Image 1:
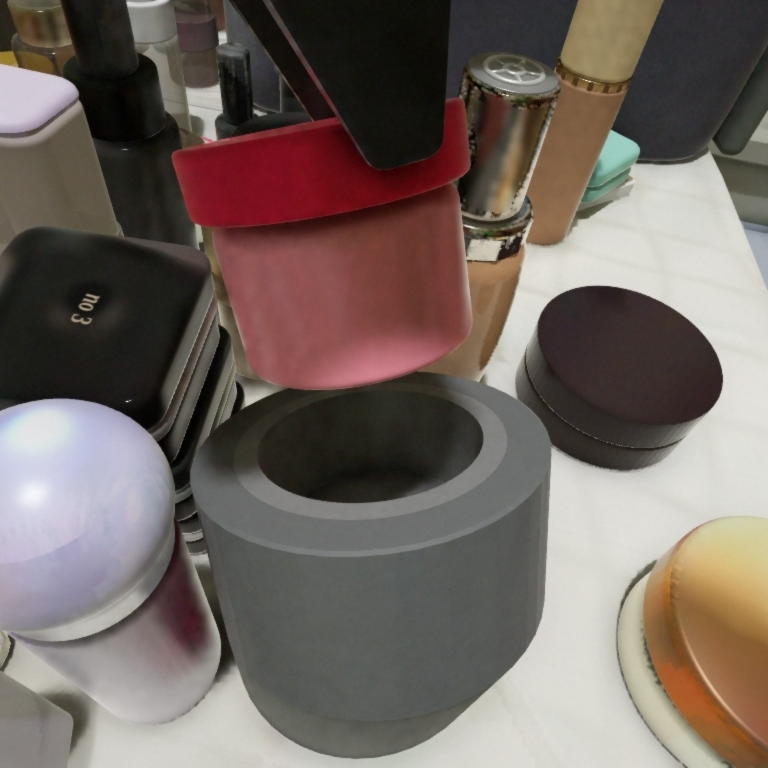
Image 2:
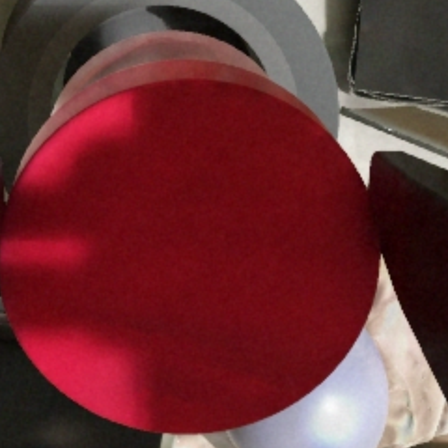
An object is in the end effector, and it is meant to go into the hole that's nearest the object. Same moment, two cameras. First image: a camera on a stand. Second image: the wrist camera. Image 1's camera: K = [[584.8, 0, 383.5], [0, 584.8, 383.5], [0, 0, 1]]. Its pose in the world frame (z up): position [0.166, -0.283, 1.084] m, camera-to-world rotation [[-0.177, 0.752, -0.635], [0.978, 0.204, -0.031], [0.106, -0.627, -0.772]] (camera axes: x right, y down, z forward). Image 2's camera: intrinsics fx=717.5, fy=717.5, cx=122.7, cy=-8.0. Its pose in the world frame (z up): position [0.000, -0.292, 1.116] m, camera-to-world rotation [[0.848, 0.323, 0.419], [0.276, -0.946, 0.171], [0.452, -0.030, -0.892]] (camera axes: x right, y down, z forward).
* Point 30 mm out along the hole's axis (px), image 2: x=166, y=155
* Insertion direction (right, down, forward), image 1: [0.07, 0.91, 0.40]
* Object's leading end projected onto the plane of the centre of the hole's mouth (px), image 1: x=370, y=438
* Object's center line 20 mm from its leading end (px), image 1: x=342, y=249
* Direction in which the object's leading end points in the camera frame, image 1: [0.17, 0.88, 0.44]
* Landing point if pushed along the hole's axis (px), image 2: x=165, y=118
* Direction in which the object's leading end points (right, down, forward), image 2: [0.00, -0.17, 0.99]
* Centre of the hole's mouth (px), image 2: x=162, y=117
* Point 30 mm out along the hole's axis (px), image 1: x=358, y=315
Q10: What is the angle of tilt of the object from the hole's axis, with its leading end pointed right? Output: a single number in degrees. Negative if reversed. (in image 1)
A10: +5
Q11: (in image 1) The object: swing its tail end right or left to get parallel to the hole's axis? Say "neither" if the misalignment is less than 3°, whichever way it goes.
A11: Right
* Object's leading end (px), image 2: x=169, y=148
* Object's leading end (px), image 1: x=360, y=339
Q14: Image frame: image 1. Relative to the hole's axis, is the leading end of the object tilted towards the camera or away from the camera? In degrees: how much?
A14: 2° away
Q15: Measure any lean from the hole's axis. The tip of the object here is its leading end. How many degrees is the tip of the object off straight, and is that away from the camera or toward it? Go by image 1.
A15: 2°, away from the camera
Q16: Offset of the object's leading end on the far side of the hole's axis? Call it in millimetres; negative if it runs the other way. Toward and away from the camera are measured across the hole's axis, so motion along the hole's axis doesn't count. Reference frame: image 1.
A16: -0.7
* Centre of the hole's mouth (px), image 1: x=370, y=436
